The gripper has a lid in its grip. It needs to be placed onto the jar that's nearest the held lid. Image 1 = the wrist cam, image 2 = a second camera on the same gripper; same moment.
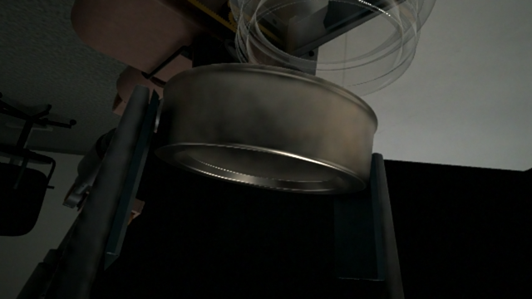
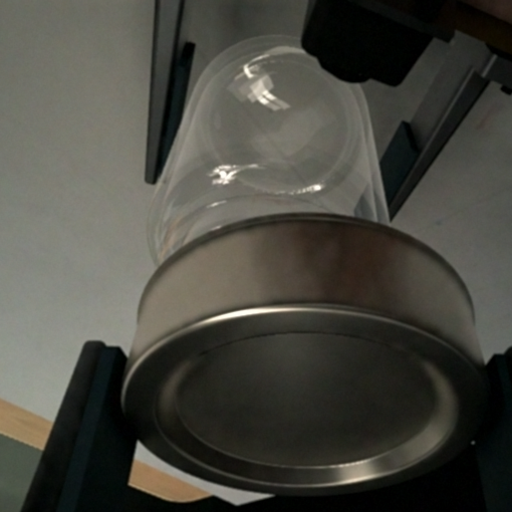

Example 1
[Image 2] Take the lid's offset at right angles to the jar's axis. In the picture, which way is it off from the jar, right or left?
right
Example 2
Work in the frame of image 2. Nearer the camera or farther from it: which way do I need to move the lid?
Farther from it.
